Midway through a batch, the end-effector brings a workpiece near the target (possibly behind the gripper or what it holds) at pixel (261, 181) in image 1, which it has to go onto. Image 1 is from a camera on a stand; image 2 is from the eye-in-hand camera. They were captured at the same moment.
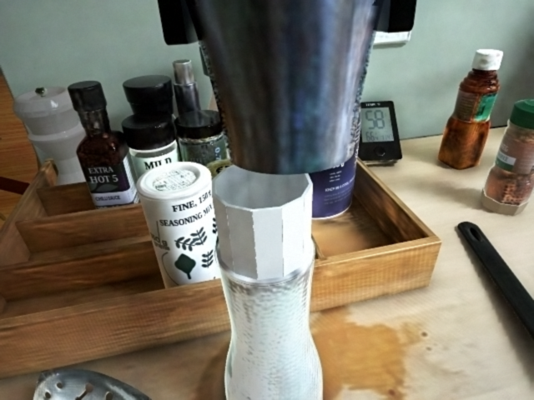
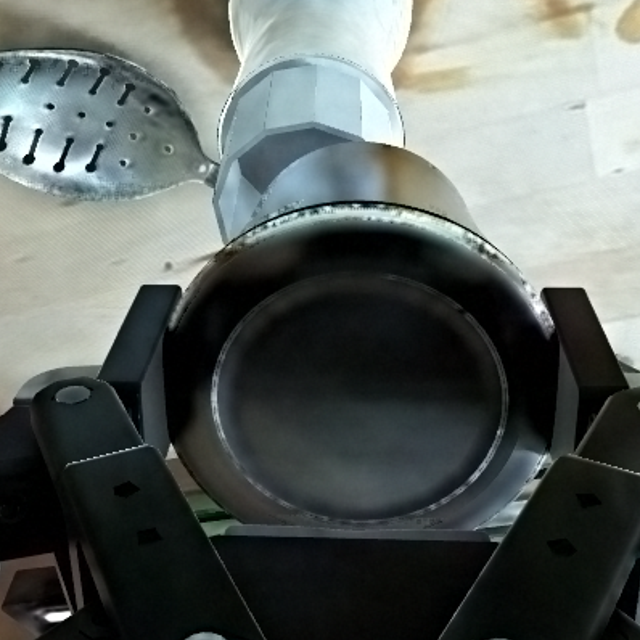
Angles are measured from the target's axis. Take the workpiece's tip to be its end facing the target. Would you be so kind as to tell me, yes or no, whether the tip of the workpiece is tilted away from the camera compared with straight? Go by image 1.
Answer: No
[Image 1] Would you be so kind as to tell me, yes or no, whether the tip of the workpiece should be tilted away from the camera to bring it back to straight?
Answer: Yes
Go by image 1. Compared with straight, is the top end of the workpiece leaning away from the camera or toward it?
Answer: Away
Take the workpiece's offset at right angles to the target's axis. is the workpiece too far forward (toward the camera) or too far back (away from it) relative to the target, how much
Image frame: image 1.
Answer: too far forward, 2.3 mm
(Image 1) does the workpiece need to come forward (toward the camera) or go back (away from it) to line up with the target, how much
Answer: back, 2.3 mm
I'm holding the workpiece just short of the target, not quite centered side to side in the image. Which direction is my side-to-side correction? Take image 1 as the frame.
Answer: Leftward.
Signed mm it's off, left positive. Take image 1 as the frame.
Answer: -11.7 mm
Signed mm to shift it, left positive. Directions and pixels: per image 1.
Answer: 11.7 mm
